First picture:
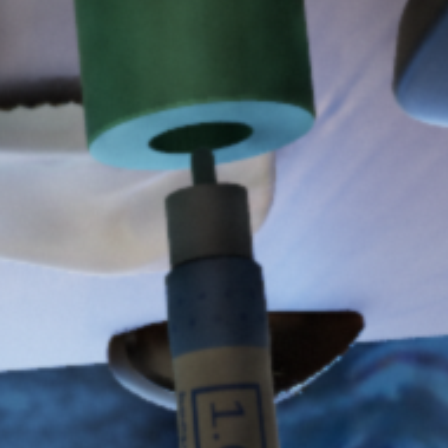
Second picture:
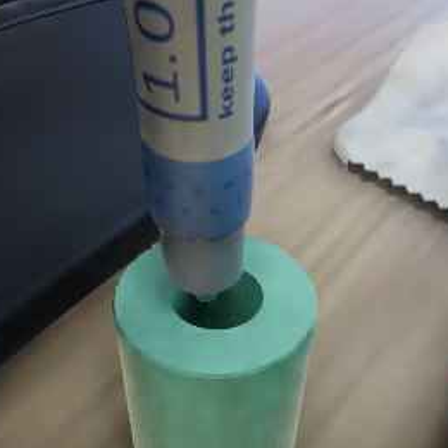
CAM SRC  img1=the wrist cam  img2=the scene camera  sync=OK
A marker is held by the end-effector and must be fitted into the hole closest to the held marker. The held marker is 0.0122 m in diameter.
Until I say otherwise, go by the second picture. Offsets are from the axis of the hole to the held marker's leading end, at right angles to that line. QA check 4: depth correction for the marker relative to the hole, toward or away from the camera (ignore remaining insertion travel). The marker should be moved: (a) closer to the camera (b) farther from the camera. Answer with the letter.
b
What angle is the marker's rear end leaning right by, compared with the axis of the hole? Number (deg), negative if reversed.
-2
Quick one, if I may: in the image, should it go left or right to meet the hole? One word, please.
right
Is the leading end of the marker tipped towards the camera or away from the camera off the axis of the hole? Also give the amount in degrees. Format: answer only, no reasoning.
Away, 3 degrees
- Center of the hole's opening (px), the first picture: (200, 138)
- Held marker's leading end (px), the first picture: (201, 147)
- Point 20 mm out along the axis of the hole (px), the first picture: (215, 291)
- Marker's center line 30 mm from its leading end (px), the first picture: (222, 379)
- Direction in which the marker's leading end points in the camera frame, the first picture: [-0.06, -0.99, 0.14]
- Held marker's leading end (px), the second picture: (206, 298)
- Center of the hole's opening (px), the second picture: (216, 295)
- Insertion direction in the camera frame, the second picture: [-0.08, 0.71, 0.70]
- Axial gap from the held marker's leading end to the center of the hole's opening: 2 mm
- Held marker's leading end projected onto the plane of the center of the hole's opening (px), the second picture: (206, 308)
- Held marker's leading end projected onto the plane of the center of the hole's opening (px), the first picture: (199, 131)
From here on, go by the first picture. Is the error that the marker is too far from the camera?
No
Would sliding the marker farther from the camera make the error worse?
No
